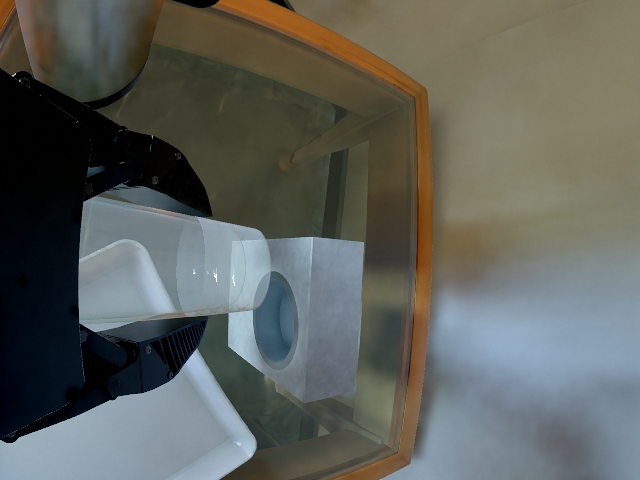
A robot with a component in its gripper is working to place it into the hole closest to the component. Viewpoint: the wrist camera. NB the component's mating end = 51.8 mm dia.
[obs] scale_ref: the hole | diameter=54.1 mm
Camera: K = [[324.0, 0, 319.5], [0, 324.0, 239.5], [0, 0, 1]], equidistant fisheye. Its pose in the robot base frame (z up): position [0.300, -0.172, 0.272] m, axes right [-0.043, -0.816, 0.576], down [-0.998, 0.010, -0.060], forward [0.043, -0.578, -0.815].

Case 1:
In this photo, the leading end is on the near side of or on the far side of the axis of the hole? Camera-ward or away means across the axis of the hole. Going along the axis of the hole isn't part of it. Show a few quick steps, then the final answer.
Leading end at (251, 269), hole at (272, 320)
Gap along the axis ≈ 17.6 mm
Pushed straight in, it lands at (277, 270)
Its miss has a component of 5.5 px to the near side
Scale that way ≈ 0.72 px/mm
Offset = 5.5 / 0.72 = 7.6 mm
So: Near side

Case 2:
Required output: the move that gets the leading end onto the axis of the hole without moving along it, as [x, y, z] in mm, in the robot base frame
[-32.4, 2.9, -4.6]

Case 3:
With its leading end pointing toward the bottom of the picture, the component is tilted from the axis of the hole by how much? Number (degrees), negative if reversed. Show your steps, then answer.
Leading end at (251, 269)
50 mm back along its center line: (169, 265)
If it were straight, that would be at (168, 265)
The difference has a component of 0.8 px toward the bottom of the picture
At about 1.86 px/mm, that's 0.8 / 1.86 = 0.4 mm
Its rear end leans asin(0.4 / 50) = 0° that way
So: 0

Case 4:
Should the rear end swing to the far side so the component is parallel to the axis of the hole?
Yes

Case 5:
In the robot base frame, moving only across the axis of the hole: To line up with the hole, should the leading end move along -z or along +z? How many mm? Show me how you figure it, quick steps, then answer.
Move toward the bottom of the picture ≈ 32.0 mm, along [-0.99, 0.09, 0.09]
Move to the far side ≈ 7.6 mm, along [-0.09, 0.01, -1.00]
z: 32.0 × 0.09 + 7.6 × -1.0 = -4.7 mm
So: -z, 4.7 mm

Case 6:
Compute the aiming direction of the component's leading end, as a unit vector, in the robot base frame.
[-0.09, -0.99, -0.08]
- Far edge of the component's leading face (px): (234, 271)
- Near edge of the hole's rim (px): (294, 323)
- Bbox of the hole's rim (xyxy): [255, 279, 293, 362]
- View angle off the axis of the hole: 63°
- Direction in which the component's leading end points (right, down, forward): [0.77, 0.08, 0.63]
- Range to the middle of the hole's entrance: 21.0 cm
